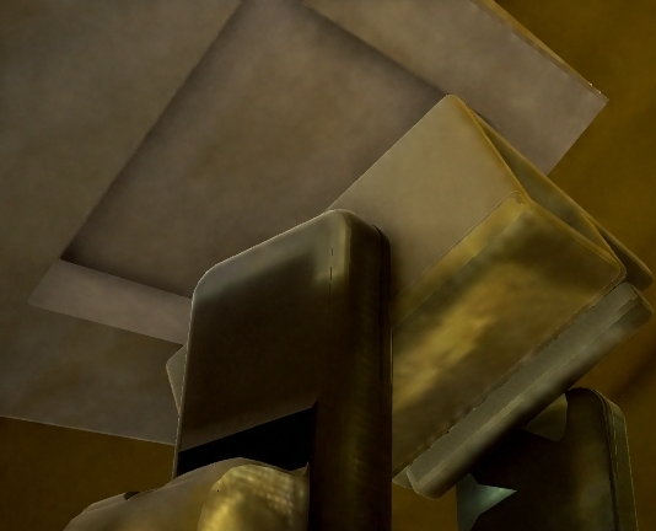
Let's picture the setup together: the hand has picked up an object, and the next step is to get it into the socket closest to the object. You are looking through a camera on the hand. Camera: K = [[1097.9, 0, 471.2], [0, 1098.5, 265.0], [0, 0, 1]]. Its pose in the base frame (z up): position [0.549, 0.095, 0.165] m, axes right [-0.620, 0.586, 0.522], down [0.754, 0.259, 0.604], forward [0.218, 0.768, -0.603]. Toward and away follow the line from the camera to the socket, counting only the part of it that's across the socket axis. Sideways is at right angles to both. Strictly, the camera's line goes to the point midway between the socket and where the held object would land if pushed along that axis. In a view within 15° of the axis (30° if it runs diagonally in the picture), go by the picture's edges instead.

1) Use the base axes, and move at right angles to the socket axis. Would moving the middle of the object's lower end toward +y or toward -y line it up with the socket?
-y
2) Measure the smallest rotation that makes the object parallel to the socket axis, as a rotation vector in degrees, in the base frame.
[-8, -6, 0]
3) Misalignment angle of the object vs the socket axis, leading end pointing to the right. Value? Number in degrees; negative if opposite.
8
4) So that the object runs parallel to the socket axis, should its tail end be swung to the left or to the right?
right
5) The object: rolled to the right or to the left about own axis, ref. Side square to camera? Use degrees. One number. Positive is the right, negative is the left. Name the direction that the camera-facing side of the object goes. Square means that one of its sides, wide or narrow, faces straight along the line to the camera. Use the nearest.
-21
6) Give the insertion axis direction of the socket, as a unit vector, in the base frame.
[0.00, 0.00, -1.00]
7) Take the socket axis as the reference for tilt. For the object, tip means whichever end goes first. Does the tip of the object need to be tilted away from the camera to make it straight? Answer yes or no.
no
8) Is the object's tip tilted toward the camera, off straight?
No.
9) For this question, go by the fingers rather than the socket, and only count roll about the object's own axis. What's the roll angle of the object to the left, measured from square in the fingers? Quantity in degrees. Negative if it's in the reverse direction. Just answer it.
1
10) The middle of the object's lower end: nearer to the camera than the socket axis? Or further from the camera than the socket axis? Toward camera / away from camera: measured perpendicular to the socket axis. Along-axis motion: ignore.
further
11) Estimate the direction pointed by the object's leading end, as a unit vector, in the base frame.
[-0.10, 0.13, -0.99]
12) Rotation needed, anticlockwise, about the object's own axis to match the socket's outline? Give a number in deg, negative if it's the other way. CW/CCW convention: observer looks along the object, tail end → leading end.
6
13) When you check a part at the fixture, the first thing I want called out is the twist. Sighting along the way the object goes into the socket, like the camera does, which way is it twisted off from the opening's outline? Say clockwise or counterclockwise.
clockwise
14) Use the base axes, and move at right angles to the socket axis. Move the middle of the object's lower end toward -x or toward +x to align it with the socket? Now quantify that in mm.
+x, 2.2 mm
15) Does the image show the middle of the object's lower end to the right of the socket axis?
yes
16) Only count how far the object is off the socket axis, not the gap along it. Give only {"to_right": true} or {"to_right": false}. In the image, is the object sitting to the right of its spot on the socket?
{"to_right": true}
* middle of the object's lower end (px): [421, 308]
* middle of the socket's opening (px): [284, 207]
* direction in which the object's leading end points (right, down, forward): [-0.38, -0.63, 0.67]
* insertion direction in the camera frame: [-0.52, -0.60, 0.60]
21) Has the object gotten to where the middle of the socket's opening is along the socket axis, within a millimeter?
no
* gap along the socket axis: 18.1 mm
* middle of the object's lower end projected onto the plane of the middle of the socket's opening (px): [351, 218]
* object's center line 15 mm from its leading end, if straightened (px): [490, 394]
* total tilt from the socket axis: 9°
